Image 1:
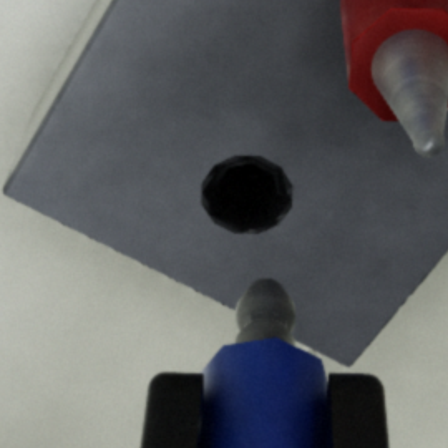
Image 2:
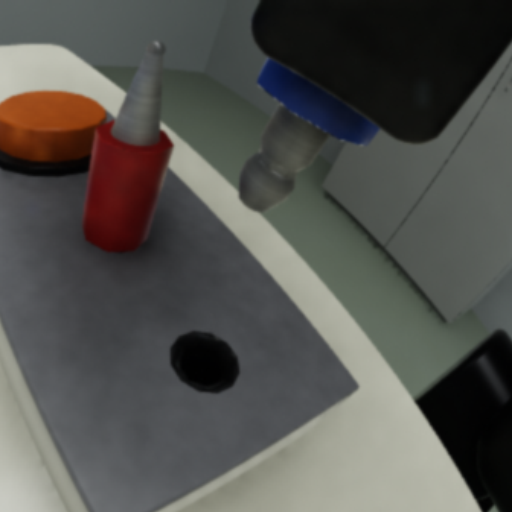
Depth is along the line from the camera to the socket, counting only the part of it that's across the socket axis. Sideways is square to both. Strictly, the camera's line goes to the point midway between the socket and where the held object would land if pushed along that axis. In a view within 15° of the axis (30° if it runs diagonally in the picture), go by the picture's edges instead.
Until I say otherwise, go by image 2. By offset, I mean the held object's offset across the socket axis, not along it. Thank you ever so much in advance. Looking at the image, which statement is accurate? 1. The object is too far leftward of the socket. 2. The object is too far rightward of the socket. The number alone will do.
1

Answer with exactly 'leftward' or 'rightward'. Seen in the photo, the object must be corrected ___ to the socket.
rightward

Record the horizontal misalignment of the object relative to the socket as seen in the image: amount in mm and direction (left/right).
5.5 mm left

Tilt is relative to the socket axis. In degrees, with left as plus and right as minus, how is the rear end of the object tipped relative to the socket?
-6°

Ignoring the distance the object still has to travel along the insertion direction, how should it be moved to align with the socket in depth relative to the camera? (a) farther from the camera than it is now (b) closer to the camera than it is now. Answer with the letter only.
b

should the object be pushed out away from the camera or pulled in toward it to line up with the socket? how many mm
pulled in toward the camera, 3.8 mm
